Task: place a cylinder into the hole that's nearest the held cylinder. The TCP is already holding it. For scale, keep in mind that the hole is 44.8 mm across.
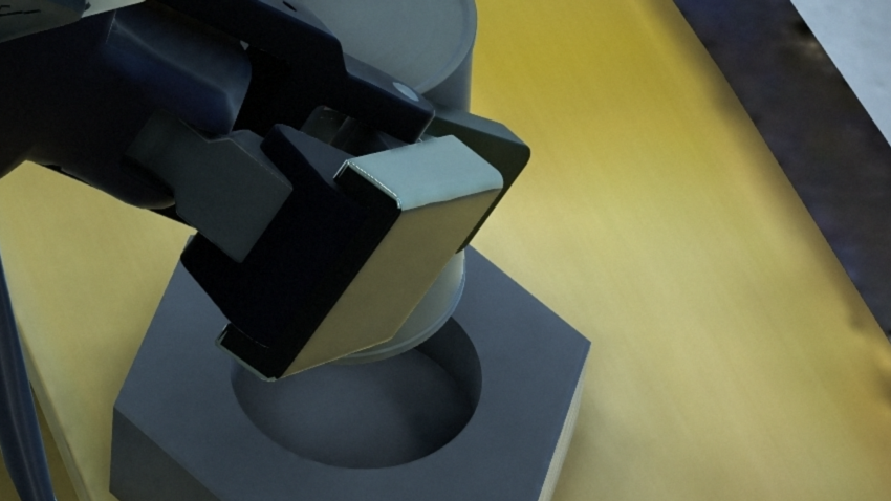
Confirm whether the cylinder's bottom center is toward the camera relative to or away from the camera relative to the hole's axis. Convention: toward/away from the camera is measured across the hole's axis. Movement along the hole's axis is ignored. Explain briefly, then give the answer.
Bottom at (340, 269), hole at (356, 371)
Gap along the axis ≈ 26.4 mm
Pushed straight in, it lands at (329, 371)
Its miss has a component of 2.7 px toward the camera
Scale that way ≈ 4.24 px/mm
Offset = 2.7 / 4.24 = 0.6 mm
Answer: Toward
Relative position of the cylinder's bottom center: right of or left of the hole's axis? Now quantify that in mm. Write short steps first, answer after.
Bottom at (340, 269), hole at (356, 371)
Gap along the axis ≈ 26.4 mm
Pushed straight in, it lands at (329, 371)
Its miss has a component of 26.6 px left
Scale that way ≈ 5.66 px/mm
Offset = 26.6 / 5.66 = 4.7 mm
Answer: Left, 4.7 mm
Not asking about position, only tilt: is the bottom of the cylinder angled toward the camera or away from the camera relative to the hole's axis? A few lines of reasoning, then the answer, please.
If it were straight, the cylinder would be seen about 43° from end-on
It's seen about 41° from end-on
Its top leans 43 - 41 = 2° toward the camera, so its bottom points away from the camera
Answer: Away
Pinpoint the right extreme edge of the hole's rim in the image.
(481, 385)
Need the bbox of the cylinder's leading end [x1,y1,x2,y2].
[216, 178, 465, 365]
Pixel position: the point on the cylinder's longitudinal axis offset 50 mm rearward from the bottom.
(343, 65)
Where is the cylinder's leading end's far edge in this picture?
(351, 178)
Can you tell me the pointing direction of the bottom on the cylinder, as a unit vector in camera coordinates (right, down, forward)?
[-0.02, 0.66, 0.75]
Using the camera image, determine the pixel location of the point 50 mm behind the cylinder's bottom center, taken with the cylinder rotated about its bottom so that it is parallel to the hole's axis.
(363, 61)
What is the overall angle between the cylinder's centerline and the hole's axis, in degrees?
4°
